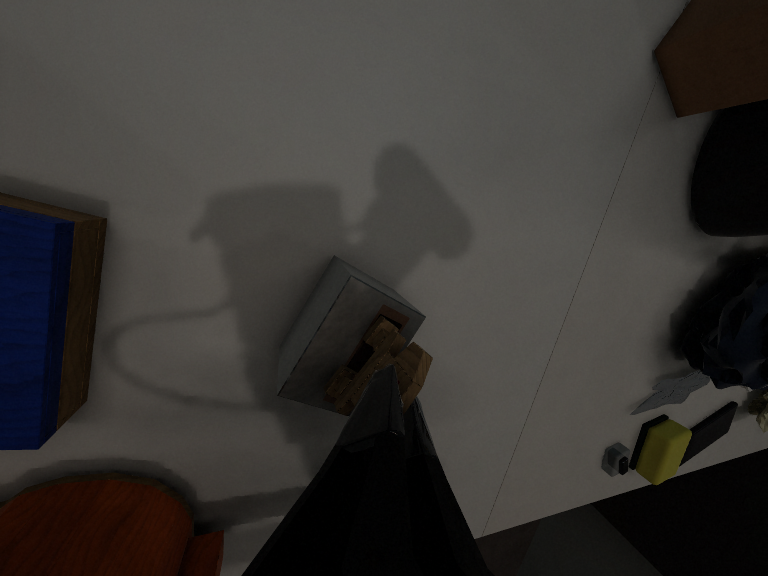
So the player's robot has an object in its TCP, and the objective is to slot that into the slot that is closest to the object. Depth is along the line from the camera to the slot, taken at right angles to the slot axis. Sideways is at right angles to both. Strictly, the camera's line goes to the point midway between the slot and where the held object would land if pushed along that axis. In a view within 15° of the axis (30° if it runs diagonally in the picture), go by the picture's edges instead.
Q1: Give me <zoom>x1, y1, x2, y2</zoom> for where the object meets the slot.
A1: <zoom>270, 260, 440, 430</zoom>
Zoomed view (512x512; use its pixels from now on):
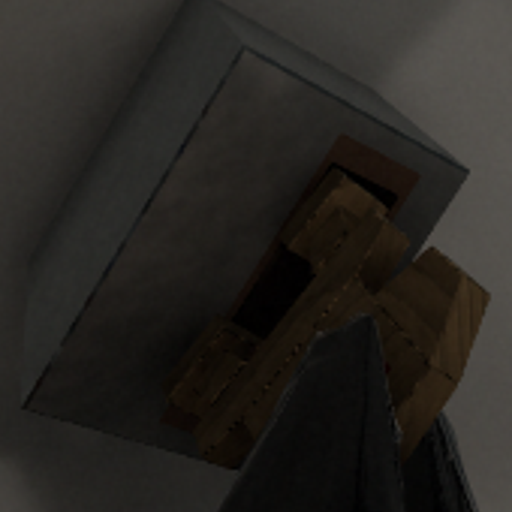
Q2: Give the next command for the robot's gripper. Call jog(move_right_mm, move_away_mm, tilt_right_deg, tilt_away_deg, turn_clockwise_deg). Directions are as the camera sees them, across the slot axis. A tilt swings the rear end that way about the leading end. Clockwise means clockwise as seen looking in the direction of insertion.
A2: jog(2.4, 6.0, -4, 0, -9)
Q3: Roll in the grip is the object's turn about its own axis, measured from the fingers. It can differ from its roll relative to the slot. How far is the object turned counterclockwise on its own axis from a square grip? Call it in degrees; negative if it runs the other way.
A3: 1
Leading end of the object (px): [271, 288]
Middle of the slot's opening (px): [291, 297]
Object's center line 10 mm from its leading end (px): [290, 319]
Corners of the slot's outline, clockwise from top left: [332, 161], [399, 195], [253, 424], [180, 400]
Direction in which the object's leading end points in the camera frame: [-0.39, -0.26, 0.88]
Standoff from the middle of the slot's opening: 3.4 mm
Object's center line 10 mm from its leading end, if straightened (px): [286, 321]
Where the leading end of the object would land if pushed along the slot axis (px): [266, 278]
